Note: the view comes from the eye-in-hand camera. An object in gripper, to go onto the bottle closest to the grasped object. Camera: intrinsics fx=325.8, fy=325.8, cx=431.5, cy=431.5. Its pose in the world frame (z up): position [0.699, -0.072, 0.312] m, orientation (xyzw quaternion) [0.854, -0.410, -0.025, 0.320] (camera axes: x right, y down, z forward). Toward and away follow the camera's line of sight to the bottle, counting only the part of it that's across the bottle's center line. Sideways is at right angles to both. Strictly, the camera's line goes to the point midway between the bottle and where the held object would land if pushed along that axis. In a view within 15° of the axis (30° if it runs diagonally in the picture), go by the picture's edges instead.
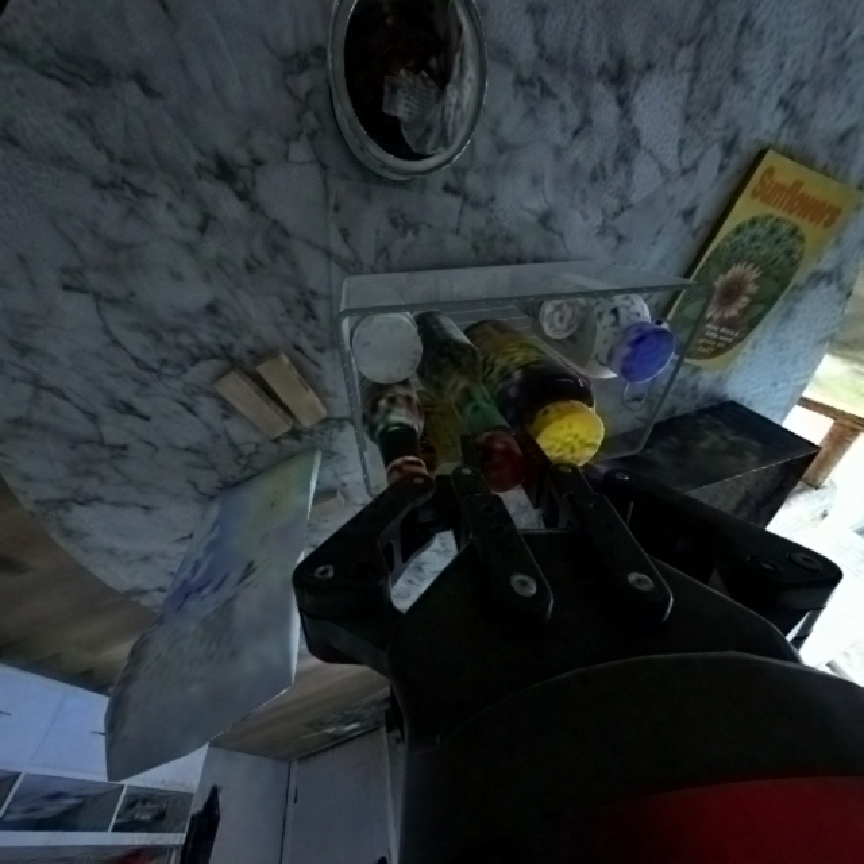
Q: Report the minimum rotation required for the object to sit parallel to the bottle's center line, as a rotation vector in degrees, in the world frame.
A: [15, 2, 0]
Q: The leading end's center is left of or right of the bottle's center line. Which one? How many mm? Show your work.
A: Leading end at [493, 452], bottle at [496, 441]
Gap along the axis ≈ 8.9 mm
Pushed straight on, it lands at [487, 441]
Its miss has a component of 7.5 px left
Scale that way ≈ 1.89 px/mm
Offset = 7.5 / 1.89 = 4.0 mm
Answer: left, 4.0 mm
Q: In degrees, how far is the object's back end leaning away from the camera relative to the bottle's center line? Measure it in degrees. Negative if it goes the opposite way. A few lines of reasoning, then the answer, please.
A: If it were straight, the object would be seen about 45° from end-on
It's seen about 32° from end-on
Its back end leans 45 - 32 = 13° toward the camera, so its leading end points away from the camera
Answer: -13
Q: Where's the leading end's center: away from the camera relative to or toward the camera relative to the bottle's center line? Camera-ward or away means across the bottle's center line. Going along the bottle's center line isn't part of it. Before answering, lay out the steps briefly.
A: Leading end at [493, 452], bottle at [496, 441]
Gap along the axis ≈ 8.9 mm
Pushed straight on, it lands at [487, 441]
Its miss has a component of 4.3 px toward the camera
Scale that way ≈ 1.36 px/mm
Offset = 4.3 / 1.36 = 3.2 mm
Answer: toward
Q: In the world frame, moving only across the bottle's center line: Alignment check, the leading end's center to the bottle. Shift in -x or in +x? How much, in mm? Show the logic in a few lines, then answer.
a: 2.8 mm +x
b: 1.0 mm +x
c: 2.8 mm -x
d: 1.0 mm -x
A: Move right ≈ 3.9 mm, along [0.96, -0.29, 0.00]
Move away from the camera ≈ 3.1 mm, along [-0.29, -0.96, 0.00]
x: 3.9 × 0.96 + 3.1 × -0.29 = 2.8 mm
Answer: a
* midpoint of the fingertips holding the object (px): [492, 450]
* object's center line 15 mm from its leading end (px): [499, 468]
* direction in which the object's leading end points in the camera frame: [-0.01, -0.45, 0.89]
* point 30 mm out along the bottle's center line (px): [520, 479]
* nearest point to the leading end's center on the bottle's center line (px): [502, 451]
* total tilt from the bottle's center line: 15 degrees
